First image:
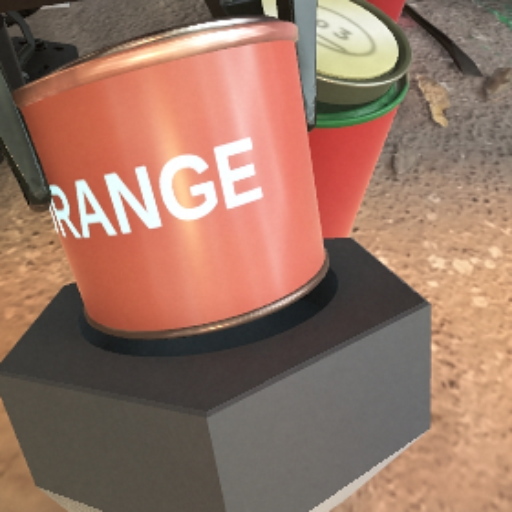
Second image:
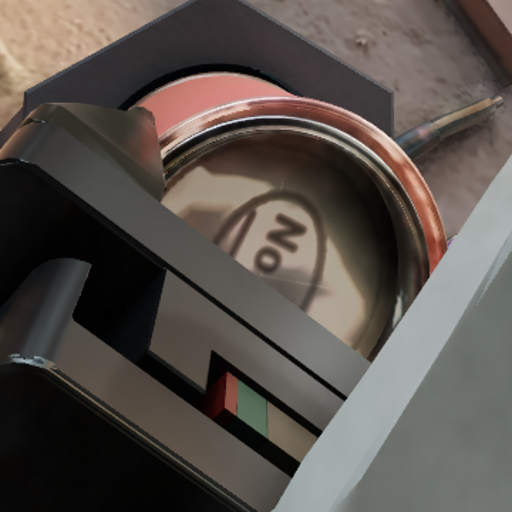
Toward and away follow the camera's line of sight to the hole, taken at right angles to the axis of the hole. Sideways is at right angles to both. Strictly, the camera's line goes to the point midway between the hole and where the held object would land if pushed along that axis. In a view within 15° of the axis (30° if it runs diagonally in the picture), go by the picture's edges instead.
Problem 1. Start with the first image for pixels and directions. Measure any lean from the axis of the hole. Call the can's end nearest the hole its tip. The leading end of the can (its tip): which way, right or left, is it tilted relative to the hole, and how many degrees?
Right, 3°
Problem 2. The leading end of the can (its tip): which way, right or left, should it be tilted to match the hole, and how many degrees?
Left, 3°
